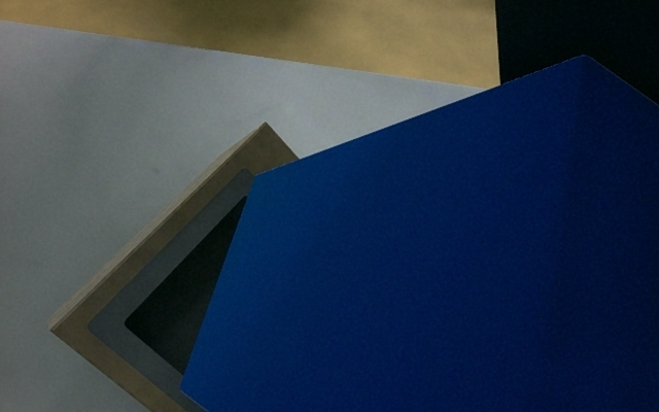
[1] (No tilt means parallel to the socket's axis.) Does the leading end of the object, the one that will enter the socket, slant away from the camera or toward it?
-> toward

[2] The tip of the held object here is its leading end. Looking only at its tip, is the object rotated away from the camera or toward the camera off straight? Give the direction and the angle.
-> Toward the camera, 3°

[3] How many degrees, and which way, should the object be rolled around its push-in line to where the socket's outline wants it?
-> 23° clockwise.

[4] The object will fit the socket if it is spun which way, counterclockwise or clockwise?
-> clockwise

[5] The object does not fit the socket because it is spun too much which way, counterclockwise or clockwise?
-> counterclockwise

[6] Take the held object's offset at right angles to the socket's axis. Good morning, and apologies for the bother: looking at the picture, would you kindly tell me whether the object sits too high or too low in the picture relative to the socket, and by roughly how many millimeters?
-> Too high, by 2.4 mm

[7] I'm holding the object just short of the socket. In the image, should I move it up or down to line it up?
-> down

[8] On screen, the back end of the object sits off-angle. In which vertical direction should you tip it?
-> Up

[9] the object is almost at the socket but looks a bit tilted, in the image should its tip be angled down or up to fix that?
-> its tip should be angled down.

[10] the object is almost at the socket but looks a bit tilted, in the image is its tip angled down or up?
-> its tip is angled up.

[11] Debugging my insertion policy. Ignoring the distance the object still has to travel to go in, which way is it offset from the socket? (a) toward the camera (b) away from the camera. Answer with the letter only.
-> b

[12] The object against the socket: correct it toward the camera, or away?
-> toward the camera

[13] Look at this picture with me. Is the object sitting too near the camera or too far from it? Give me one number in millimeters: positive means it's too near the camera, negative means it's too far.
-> -1.5 mm

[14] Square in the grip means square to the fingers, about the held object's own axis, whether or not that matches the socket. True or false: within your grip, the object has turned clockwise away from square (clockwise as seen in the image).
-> False
